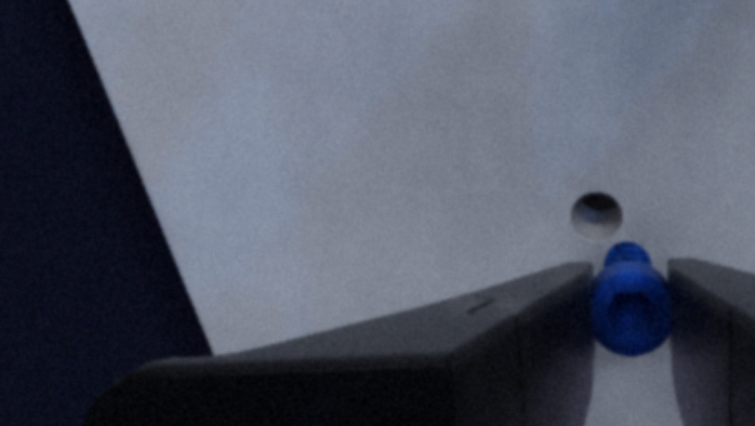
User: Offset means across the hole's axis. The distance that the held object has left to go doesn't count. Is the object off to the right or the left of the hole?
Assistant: It's off to the right.

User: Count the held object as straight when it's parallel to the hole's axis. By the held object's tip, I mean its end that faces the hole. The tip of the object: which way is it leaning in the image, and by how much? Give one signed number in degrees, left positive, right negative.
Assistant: 2°

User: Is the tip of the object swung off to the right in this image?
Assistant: No.

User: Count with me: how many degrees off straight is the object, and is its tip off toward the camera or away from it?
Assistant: 10 degrees, away from the camera.

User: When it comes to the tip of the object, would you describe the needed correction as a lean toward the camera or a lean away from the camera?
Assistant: Toward

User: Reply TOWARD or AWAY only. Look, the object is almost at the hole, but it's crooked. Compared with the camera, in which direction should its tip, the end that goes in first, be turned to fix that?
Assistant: TOWARD

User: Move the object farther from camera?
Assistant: No

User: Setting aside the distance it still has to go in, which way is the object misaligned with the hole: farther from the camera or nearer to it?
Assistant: Farther

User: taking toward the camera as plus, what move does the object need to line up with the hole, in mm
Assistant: +4.4 mm
